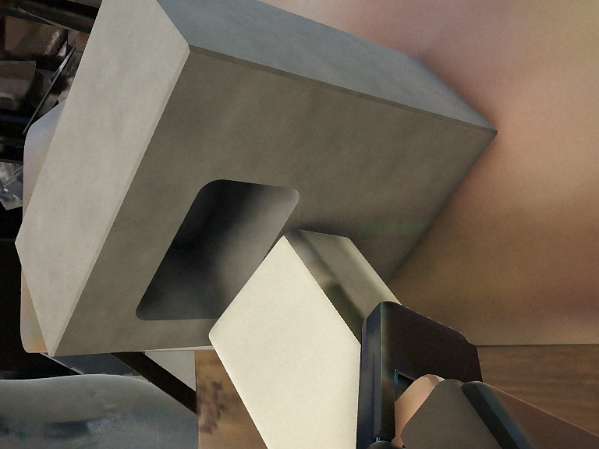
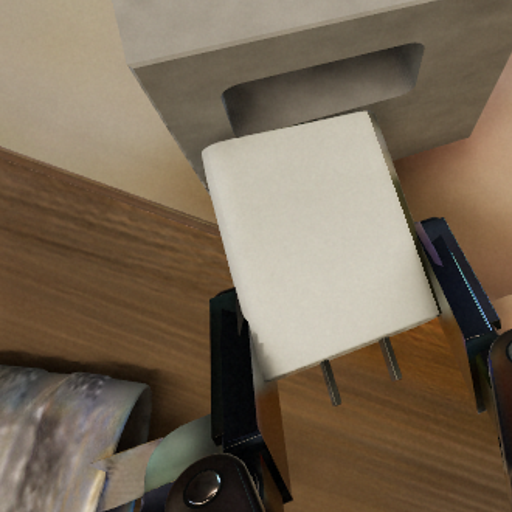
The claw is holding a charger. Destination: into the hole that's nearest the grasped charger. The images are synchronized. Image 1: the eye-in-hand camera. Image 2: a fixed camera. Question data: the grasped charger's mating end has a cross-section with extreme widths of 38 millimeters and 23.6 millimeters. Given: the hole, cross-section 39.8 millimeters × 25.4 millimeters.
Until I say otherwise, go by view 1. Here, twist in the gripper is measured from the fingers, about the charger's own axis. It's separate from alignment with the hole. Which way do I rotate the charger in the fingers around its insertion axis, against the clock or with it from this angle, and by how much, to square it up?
Against the clock, 9°
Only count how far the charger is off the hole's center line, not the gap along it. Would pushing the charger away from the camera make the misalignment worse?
Yes
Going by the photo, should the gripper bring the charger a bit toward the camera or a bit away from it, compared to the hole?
A bit toward the camera, 22.5 mm.
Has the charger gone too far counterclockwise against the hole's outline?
No
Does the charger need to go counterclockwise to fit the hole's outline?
Yes
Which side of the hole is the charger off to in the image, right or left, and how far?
Right, 8.2 mm
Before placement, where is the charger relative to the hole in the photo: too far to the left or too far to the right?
It's too far to the right.
